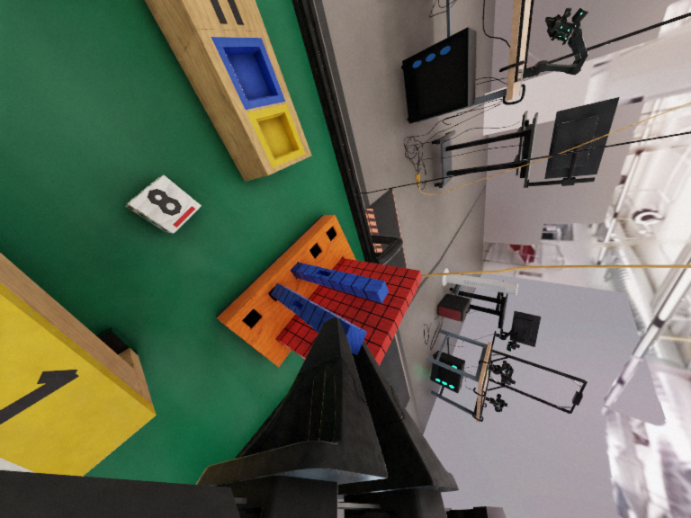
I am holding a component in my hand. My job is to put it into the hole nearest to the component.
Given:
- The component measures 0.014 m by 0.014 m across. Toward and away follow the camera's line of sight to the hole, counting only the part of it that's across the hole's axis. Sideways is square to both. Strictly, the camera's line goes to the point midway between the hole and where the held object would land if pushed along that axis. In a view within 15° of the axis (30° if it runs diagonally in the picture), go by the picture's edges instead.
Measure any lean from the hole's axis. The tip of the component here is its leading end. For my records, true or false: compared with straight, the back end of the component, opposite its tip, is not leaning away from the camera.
True
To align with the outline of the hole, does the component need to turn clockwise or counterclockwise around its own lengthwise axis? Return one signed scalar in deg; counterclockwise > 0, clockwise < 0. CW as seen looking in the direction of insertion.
-22
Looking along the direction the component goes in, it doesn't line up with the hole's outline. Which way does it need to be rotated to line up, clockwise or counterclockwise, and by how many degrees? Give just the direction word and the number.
clockwise 22
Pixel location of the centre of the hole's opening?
(277, 292)
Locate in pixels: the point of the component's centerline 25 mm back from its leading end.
(286, 295)
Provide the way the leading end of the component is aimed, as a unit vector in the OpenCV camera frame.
[-0.56, -0.07, 0.83]
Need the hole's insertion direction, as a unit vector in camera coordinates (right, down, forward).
[-0.76, -0.12, 0.64]
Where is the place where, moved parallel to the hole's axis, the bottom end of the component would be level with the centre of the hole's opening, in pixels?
(277, 290)
